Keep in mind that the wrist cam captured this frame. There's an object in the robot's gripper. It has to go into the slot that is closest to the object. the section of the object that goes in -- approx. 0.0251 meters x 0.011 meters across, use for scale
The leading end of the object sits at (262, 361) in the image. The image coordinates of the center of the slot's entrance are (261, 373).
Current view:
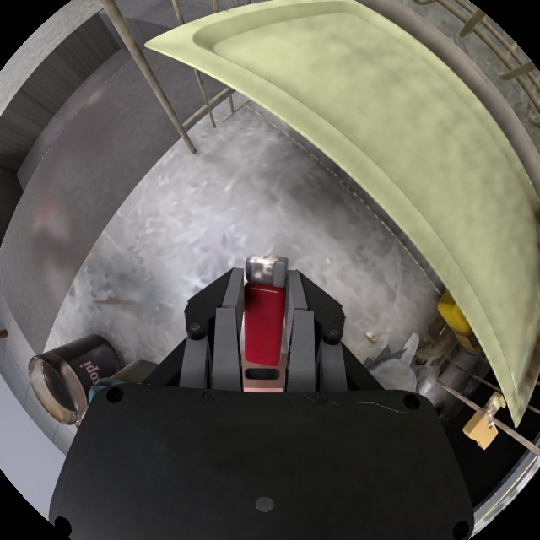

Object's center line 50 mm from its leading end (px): (265, 301)
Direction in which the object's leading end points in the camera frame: [-0.05, 0.93, 0.37]
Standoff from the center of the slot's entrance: 20.7 mm
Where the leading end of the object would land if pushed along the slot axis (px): (261, 379)
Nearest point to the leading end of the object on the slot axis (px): (262, 355)
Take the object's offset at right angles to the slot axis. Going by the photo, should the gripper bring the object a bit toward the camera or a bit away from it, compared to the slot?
A bit away from the camera, 6.4 mm.
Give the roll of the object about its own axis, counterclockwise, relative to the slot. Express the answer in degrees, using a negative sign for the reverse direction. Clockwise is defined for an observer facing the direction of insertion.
-14
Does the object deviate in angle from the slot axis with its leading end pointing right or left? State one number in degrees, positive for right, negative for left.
-1
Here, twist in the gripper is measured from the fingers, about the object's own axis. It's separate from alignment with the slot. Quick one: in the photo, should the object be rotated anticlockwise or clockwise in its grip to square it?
It should be rotated anticlockwise in its grip.
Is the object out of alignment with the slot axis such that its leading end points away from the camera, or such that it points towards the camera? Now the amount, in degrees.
Towards, 1°
